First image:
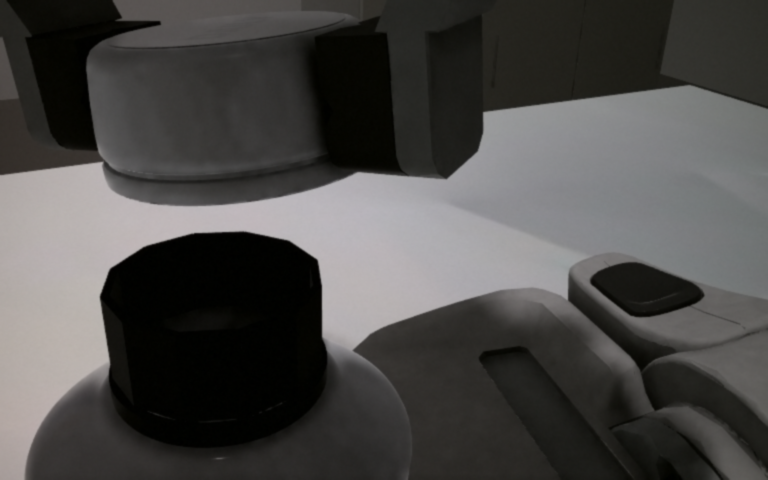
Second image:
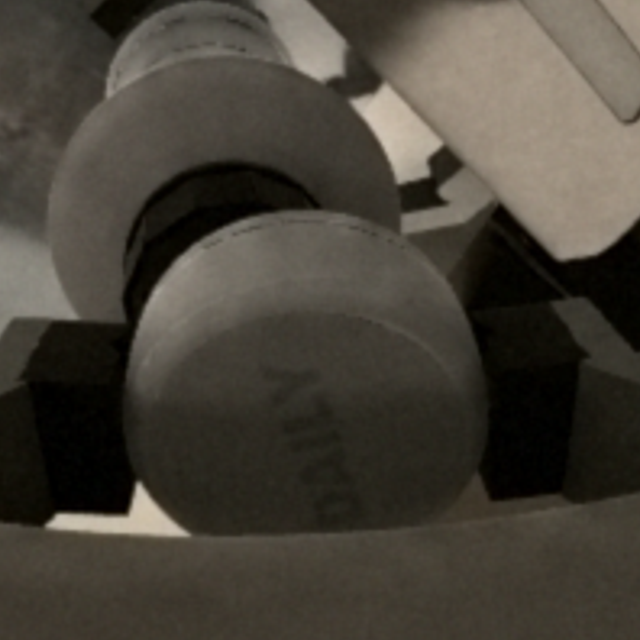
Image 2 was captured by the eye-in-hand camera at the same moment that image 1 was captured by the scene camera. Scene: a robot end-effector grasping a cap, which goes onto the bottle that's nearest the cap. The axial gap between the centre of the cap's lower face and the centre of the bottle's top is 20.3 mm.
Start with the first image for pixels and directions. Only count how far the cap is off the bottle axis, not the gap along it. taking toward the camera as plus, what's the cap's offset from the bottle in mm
+1.8 mm
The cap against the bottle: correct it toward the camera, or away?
away
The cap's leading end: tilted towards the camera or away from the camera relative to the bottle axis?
towards
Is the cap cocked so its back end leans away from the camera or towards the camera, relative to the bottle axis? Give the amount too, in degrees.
5 degrees away
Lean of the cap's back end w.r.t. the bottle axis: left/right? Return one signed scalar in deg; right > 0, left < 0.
-6
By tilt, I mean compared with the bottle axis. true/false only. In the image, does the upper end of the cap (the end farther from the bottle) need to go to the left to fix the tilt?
false
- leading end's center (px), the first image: (248, 159)
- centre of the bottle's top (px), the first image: (214, 277)
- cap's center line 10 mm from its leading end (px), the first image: (238, 91)
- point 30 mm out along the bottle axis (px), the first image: (200, 92)
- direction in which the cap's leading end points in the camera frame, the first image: [0.08, 0.92, 0.39]
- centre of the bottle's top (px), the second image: (240, 310)
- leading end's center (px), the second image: (302, 361)
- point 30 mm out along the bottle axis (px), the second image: (262, 425)
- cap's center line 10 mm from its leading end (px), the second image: (305, 404)
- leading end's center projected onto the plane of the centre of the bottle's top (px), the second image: (281, 292)
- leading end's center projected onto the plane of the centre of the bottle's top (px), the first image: (255, 279)
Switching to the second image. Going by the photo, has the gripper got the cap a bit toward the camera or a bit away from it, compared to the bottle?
A bit toward the camera, 1.3 mm.
